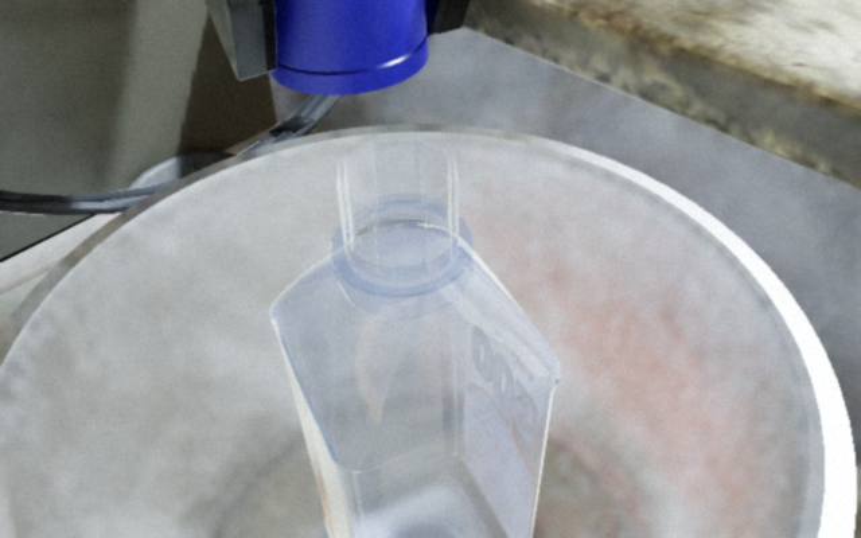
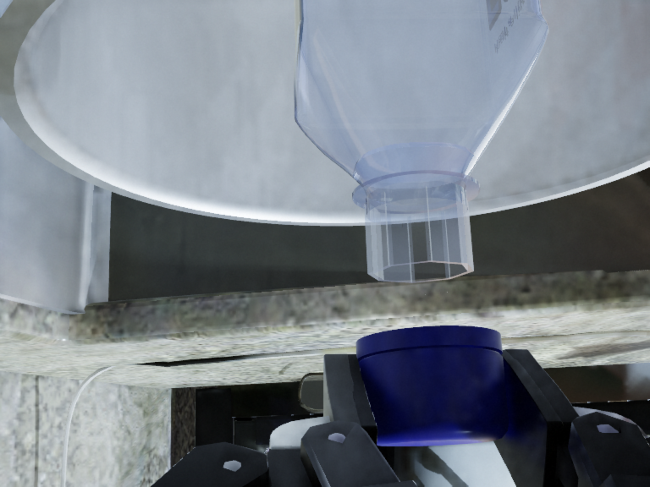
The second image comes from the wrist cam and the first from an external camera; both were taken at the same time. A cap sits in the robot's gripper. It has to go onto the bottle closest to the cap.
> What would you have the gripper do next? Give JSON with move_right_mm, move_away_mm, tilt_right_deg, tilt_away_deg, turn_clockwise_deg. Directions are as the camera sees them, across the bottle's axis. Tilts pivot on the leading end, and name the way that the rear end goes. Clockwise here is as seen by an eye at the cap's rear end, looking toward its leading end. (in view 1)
{"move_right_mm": 7.5, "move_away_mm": -13.4, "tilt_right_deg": 1, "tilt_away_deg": -3, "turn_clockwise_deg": 0}
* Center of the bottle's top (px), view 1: (397, 170)
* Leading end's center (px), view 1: (349, 59)
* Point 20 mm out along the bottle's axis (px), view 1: (390, 81)
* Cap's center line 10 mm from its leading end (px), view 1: (342, 8)
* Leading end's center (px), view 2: (427, 340)
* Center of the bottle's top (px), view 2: (421, 272)
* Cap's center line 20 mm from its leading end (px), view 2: (434, 433)
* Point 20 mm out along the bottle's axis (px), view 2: (426, 354)
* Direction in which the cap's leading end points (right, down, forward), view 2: [-0.03, -0.95, 0.31]
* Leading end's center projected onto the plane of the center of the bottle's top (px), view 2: (422, 258)
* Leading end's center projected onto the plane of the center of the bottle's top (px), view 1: (358, 137)

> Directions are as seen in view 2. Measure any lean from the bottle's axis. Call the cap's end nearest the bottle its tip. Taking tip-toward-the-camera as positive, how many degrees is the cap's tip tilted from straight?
-3.3 degrees
